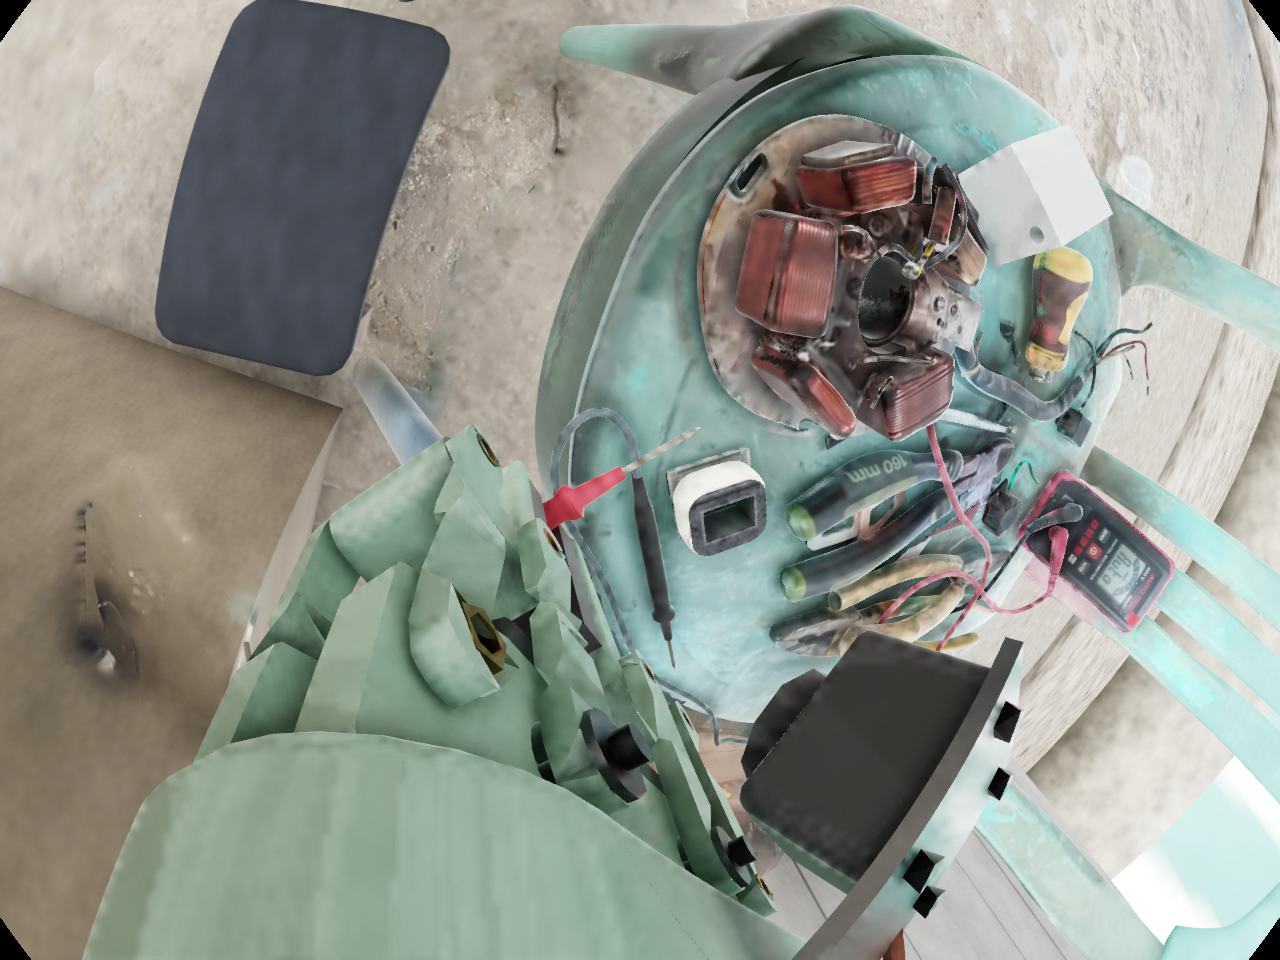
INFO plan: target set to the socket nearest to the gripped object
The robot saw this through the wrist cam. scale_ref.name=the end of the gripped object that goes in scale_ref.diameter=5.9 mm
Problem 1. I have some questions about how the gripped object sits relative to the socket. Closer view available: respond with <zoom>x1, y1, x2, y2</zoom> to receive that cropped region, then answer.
<zoom>590, 40, 1230, 680</zoom>
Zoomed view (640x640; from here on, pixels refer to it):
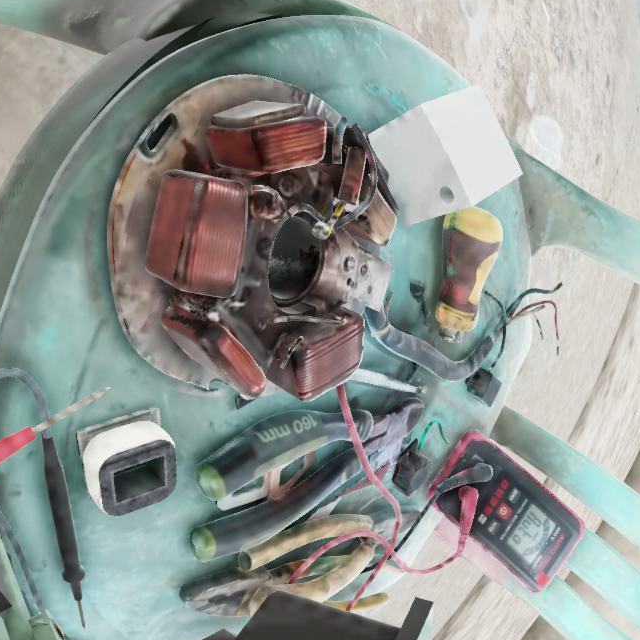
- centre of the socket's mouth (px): x=446, y=194
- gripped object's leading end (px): x=110, y=386
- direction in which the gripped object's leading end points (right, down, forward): [0.86, -0.51, 0.00]
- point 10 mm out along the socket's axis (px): x=433, y=202
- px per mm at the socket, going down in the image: 2.7
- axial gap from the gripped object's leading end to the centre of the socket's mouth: 152.7 mm
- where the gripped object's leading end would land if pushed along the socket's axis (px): x=445, y=192
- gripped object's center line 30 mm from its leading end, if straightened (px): x=14, y=443
